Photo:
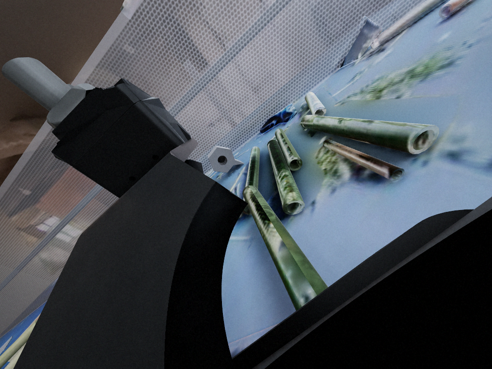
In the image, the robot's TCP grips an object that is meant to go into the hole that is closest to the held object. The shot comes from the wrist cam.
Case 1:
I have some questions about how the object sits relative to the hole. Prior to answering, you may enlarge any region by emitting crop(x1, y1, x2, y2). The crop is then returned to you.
crop(200, 130, 300, 230)
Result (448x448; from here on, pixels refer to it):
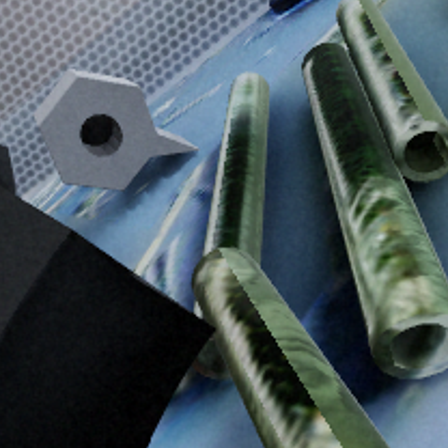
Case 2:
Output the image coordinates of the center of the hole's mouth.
(101, 135)
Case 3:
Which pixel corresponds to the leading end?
(226, 280)
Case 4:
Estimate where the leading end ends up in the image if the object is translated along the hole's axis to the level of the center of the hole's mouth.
(115, 152)
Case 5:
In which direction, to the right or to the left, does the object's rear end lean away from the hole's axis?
left
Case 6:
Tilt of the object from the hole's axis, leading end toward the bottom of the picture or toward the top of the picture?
up
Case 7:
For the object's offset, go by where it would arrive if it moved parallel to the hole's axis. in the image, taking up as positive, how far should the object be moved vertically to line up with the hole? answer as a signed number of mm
+11 mm
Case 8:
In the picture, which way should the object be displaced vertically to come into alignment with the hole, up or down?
Up
